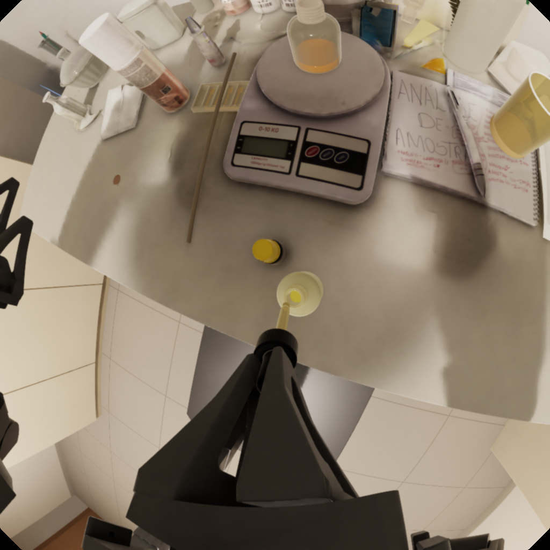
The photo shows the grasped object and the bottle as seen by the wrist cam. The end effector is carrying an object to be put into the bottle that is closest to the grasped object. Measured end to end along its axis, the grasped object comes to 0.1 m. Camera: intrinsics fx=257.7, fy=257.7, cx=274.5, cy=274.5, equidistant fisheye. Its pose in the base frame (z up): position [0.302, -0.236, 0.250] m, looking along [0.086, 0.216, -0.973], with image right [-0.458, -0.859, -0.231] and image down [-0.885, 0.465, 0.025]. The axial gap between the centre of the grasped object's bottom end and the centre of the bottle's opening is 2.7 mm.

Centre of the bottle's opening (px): (293, 297)
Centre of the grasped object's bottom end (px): (286, 304)
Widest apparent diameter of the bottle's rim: 14 px
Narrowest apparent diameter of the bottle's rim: 14 px
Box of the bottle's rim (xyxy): [286, 290, 300, 305]
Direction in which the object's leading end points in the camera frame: [0.12, -0.28, 0.95]
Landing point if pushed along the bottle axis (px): (287, 303)
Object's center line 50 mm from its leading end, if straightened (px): (270, 315)
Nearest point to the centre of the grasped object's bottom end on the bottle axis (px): (293, 298)
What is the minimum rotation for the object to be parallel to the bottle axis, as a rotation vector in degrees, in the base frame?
[2, 16, 0]
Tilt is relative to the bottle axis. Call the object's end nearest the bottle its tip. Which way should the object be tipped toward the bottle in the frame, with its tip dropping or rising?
dropping
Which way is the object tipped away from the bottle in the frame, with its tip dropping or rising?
rising
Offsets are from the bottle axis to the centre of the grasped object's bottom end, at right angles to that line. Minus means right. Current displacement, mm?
5.4 mm
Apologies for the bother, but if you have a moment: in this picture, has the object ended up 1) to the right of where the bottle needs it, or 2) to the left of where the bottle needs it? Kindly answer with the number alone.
2
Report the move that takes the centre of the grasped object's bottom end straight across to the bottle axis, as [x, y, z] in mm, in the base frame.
[1.7, -7.0, 0.0]
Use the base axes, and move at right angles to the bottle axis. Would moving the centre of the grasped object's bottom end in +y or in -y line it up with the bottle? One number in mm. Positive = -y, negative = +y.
7.0
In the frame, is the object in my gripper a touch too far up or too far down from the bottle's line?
down
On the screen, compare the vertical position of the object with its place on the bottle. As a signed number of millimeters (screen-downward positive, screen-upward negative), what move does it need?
-4.8 mm
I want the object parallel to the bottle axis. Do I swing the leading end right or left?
Right
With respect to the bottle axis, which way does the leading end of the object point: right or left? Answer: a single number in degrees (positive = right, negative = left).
-6
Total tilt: 16 degrees
